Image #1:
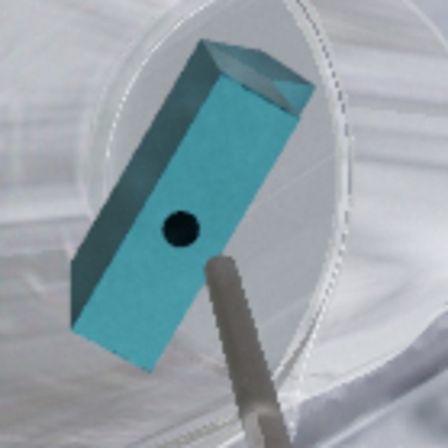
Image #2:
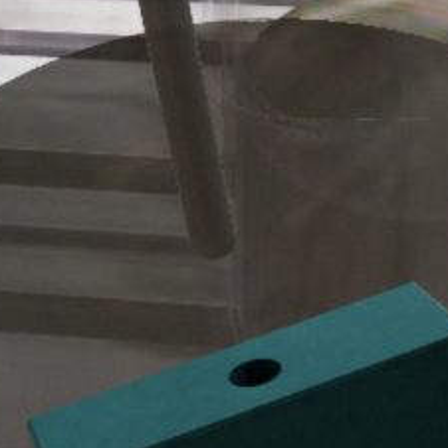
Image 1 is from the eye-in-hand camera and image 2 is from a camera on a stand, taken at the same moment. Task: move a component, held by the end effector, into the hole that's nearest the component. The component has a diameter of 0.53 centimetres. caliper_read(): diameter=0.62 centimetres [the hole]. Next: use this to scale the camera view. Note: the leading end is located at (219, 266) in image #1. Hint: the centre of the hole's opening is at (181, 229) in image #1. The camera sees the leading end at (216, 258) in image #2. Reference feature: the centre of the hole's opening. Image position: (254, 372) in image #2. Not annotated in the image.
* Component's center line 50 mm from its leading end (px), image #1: (249, 374)
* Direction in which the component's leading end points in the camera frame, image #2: [0.19, 0.92, 0.35]
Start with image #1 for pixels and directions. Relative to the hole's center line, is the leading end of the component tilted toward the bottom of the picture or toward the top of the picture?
Up
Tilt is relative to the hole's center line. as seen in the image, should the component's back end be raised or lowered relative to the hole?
it should be raised.
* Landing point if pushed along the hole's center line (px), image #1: (213, 249)
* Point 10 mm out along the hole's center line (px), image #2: (235, 296)
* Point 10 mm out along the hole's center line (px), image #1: (184, 242)
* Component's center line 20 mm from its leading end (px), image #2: (182, 93)
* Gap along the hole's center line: 12.2 mm
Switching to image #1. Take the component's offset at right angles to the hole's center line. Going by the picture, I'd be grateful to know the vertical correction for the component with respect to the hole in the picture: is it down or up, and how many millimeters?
Up, 3.6 mm
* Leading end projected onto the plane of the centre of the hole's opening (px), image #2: (240, 349)
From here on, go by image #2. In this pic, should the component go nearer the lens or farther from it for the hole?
Nearer
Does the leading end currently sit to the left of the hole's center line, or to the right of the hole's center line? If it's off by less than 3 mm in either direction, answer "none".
none
